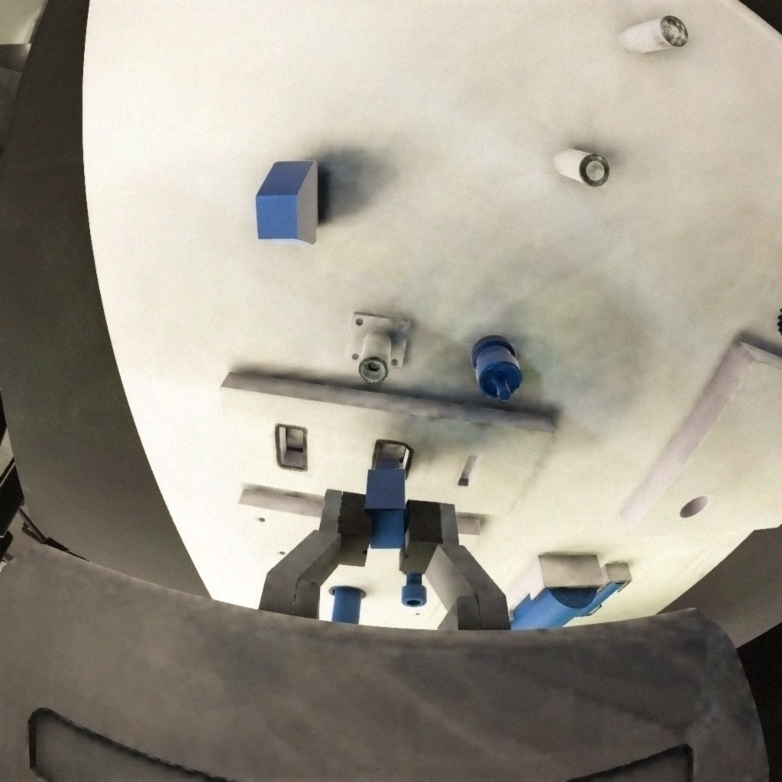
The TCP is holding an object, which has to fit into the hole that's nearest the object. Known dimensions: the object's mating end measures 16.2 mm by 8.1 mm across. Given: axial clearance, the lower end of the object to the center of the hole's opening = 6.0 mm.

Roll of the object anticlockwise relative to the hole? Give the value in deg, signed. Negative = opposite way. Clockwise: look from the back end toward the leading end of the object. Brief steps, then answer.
Across its leading end, its midline runs from (377, 475) to (400, 474)
Matched to the hole, that would run from (377, 473) to (400, 476)
So it's rolled about 11° anticlockwise
Answer: 11
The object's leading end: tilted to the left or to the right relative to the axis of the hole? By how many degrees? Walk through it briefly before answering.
Leading end at (388, 474)
20 mm back along its center line: (387, 519)
If it were straight, that would be at (385, 521)
The difference has a component of 1.4 px to the right
At about 3.16 px/mm, that's 1.4 / 3.16 = 0.4 mm
Its back end leans asin(0.4 / 20) = 1° that way, so its leading end points to the left
Answer: 1° left
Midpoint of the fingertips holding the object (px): (387, 505)
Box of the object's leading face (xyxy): [375, 458, 401, 490]
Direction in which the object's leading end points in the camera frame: [0.02, -0.56, 0.83]
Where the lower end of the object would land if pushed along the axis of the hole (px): (389, 462)
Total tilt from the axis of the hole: 3°
